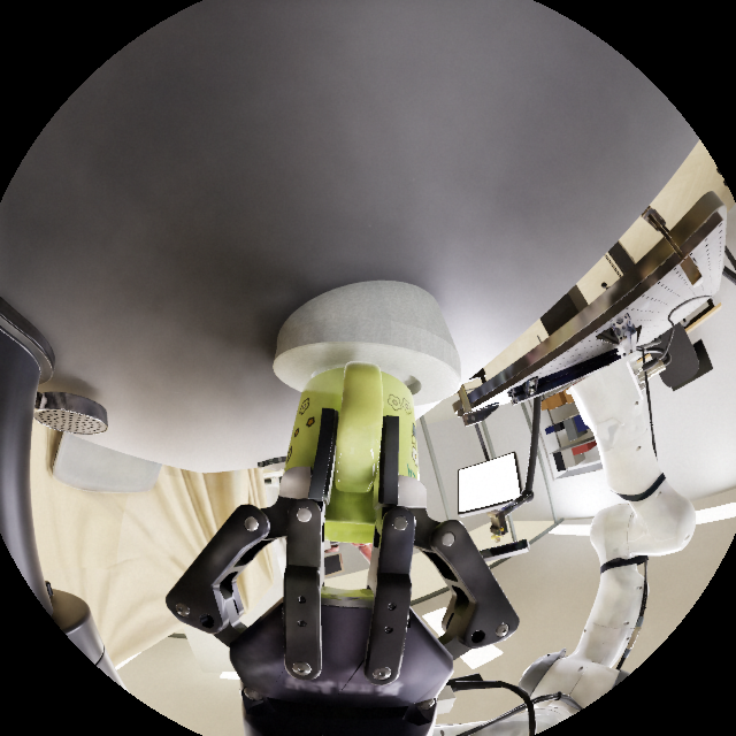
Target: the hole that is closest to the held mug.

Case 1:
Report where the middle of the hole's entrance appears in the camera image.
[366, 385]
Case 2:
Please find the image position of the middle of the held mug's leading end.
[357, 403]
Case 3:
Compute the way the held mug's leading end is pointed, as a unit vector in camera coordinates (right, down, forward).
[0.04, -0.74, 0.68]
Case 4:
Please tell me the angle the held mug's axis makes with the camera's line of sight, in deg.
55
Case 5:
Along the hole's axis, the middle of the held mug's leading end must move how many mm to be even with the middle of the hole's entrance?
17.8 mm
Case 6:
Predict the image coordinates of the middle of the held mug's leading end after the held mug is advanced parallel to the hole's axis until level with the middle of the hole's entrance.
[359, 381]
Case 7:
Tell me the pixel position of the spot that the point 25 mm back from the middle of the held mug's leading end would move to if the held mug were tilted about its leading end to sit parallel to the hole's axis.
[353, 436]
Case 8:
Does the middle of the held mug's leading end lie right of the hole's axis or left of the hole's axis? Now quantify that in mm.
5.5 mm left
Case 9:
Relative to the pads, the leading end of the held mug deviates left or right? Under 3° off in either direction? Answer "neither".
neither
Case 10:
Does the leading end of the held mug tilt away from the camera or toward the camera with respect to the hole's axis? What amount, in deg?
21° away
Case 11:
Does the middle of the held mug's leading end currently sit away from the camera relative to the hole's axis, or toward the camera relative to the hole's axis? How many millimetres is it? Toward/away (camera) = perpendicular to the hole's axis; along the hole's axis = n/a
Hard to tell from this view: probably between 17.0 mm toward and 4.0 mm toward. A closer look or another angle would help.
